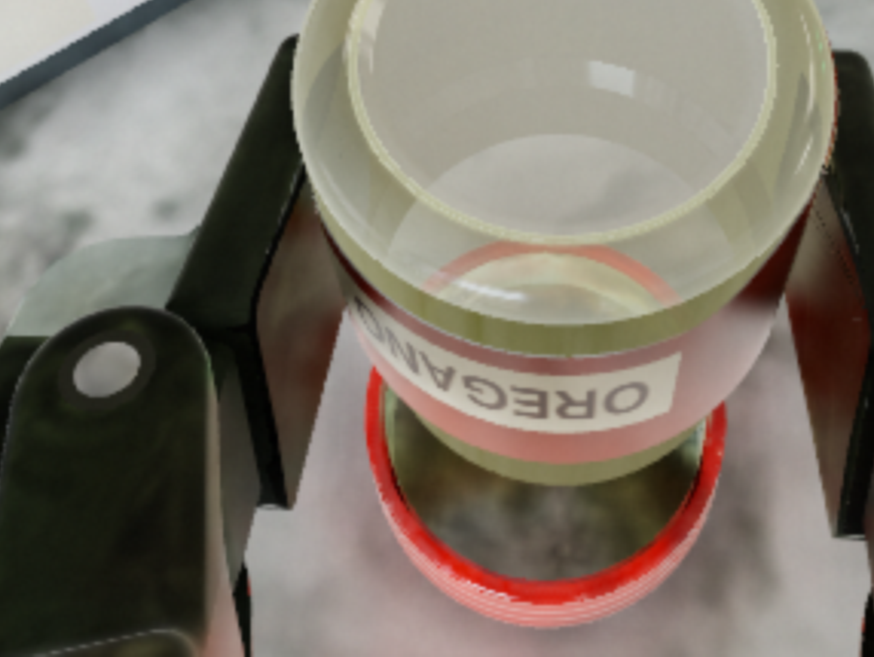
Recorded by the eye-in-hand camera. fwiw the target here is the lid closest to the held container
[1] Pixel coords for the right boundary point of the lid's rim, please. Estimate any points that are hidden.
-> (713, 401)
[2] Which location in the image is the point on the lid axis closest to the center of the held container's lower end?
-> (543, 334)
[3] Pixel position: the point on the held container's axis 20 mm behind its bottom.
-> (559, 208)
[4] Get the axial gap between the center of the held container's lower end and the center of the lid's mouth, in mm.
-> 20.7 mm
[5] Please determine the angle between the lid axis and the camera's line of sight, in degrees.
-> 19 deg
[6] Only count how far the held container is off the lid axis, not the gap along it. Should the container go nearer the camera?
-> Yes
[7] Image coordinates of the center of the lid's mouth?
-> (544, 400)
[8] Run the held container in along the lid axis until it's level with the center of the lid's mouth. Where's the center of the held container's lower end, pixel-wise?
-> (559, 361)
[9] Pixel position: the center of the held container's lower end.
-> (560, 293)
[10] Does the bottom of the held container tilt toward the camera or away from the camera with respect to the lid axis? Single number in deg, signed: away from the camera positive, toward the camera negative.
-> 0
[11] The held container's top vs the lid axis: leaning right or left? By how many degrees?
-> 0 deg
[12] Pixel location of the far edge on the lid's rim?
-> (545, 243)
